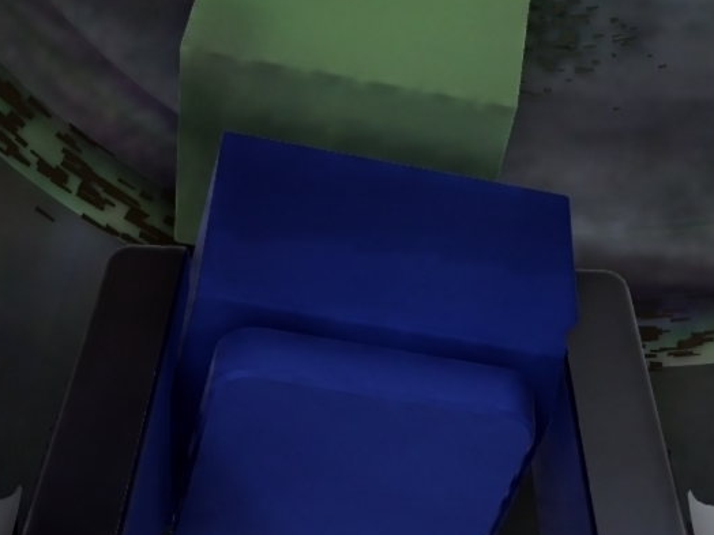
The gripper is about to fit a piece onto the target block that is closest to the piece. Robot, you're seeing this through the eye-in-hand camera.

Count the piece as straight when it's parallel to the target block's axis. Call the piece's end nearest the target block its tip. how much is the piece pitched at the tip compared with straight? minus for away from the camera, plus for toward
-7.6°
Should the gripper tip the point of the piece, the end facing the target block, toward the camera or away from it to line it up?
Toward the camera
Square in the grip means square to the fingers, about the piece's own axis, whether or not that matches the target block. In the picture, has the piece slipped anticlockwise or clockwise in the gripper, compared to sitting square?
clockwise
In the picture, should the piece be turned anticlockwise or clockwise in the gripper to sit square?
anticlockwise
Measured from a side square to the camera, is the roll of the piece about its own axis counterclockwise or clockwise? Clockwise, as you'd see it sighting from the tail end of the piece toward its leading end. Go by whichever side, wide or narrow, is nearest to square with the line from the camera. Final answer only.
clockwise
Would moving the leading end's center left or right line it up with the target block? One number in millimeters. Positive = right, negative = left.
-4.4
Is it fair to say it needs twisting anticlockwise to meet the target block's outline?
Yes
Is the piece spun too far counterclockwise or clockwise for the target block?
Clockwise
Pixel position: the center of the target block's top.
[334, 180]
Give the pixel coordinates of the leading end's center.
[361, 278]
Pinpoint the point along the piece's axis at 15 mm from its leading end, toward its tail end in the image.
[352, 408]
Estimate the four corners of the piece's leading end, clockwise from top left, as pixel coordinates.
[223, 127], [570, 193], [478, 406], [168, 356]
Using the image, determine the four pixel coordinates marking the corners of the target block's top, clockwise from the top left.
[178, 43], [520, 105], [467, 297], [170, 246]
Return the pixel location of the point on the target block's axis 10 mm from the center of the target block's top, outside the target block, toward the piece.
[317, 263]
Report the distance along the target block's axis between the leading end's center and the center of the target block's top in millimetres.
11.0 mm
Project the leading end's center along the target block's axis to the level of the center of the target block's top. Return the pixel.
[377, 187]
